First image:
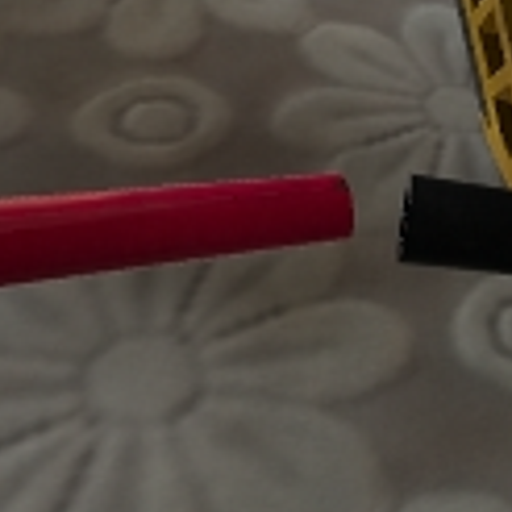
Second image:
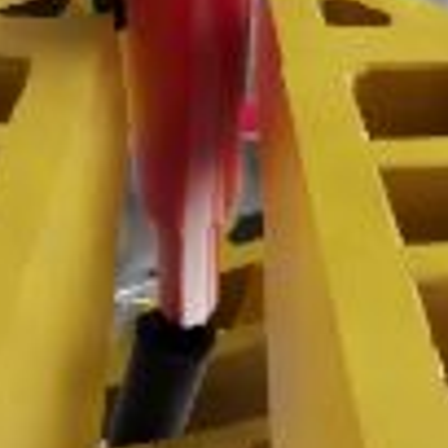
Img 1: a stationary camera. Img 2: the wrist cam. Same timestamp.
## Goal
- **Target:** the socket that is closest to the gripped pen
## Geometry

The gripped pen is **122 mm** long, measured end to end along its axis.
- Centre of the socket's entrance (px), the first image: (403,218)
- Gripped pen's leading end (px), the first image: (342,206)
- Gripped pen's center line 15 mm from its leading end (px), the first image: (189,223)
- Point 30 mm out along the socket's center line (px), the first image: (96,178)
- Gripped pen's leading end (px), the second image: (188,299)
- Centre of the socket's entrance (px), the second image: (176,333)
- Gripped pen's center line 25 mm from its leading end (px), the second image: (186,223)
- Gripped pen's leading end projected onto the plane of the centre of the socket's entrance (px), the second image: (178,329)
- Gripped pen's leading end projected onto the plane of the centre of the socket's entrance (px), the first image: (403,214)
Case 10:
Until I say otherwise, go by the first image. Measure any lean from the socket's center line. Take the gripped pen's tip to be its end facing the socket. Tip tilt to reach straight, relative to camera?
17° toward the camera.
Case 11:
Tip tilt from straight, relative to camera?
17° away from the camera.
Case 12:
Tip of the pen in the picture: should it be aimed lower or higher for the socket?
lower
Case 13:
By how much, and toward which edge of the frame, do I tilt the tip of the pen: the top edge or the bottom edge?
14° toward the bottom edge
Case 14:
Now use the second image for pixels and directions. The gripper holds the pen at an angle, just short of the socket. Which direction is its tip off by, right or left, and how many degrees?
Right, 6 degrees
